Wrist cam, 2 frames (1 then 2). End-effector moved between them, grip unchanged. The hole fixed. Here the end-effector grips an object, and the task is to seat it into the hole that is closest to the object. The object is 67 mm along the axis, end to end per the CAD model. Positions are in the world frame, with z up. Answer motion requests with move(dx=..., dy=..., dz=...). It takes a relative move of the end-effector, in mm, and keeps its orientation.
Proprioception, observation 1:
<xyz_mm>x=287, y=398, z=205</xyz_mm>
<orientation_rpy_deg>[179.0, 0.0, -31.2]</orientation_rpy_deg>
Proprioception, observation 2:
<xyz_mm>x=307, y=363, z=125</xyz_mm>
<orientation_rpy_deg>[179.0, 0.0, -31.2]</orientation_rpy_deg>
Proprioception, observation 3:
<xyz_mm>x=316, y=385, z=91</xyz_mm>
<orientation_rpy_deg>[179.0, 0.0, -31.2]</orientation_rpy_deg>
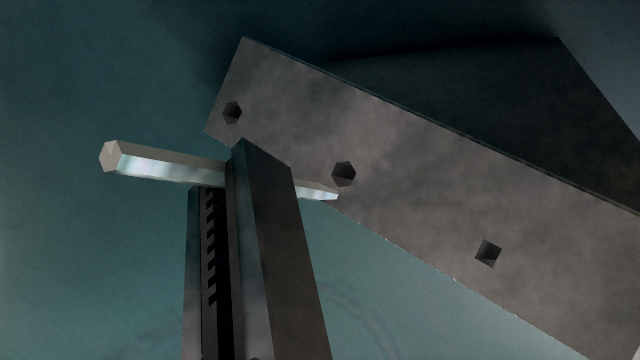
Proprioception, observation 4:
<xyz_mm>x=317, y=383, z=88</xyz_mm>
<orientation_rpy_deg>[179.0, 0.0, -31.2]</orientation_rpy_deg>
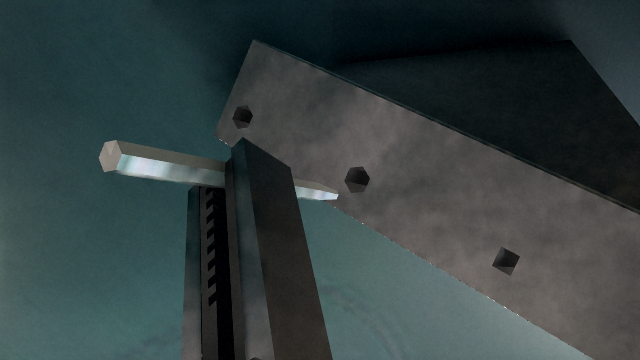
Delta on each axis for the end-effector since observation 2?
x=10, y=20, z=-37
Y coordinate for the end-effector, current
383
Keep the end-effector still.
move(dx=0, dy=0, dz=0)
